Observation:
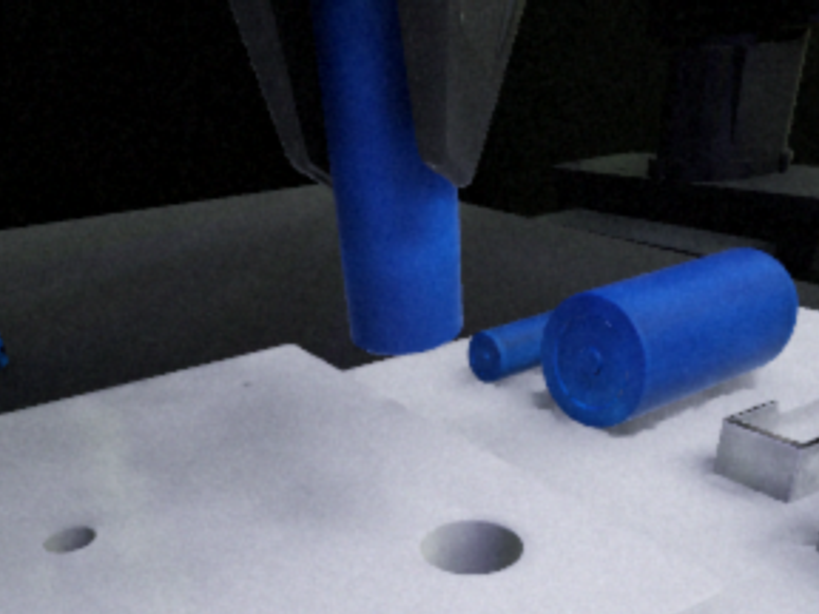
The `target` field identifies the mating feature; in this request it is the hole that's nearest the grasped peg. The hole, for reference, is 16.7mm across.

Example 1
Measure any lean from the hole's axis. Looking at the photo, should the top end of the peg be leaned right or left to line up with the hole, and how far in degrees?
Right, 2°
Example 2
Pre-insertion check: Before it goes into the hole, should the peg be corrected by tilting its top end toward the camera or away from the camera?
Its top end should be tilted 5° away from the camera.
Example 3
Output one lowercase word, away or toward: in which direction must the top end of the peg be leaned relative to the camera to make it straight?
away
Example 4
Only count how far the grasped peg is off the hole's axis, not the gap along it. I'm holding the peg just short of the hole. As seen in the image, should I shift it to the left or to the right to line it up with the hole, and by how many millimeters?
To the right, 9.8 mm
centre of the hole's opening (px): (470, 545)
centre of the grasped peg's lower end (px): (406, 333)
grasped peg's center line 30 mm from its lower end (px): (388, 98)
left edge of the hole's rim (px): (419, 545)
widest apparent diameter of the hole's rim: 103 px
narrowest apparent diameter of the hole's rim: 54 px
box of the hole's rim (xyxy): [419, 519, 522, 573]
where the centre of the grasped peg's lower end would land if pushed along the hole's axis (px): (412, 544)
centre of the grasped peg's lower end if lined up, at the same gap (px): (475, 330)
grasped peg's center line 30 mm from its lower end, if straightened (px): (399, 94)
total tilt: 6°
